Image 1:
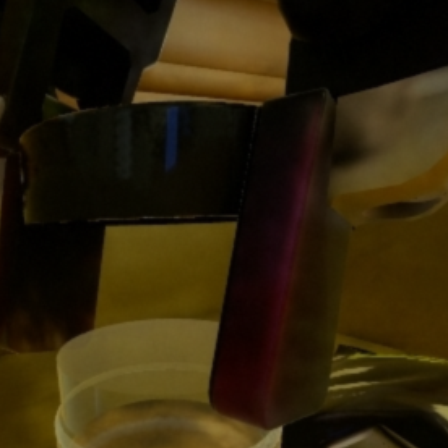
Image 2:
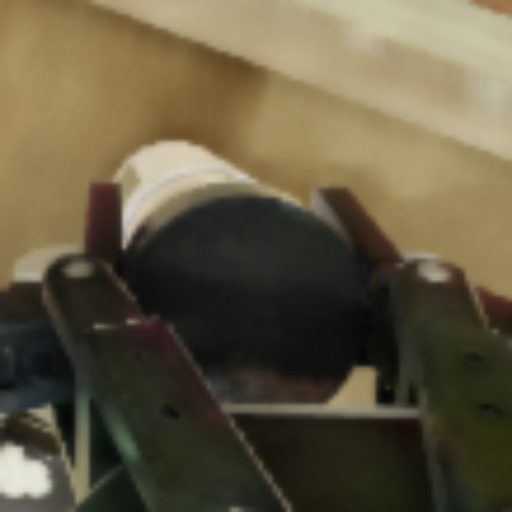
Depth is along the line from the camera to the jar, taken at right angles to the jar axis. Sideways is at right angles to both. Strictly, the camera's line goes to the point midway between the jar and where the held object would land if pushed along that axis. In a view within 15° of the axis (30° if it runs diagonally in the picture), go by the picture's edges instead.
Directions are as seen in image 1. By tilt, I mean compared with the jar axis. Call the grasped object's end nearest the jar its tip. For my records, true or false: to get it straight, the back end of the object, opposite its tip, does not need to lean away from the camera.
True

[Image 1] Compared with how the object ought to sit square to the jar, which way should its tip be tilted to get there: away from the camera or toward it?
Away from the camera

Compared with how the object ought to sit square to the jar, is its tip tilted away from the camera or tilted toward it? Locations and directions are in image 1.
Toward it
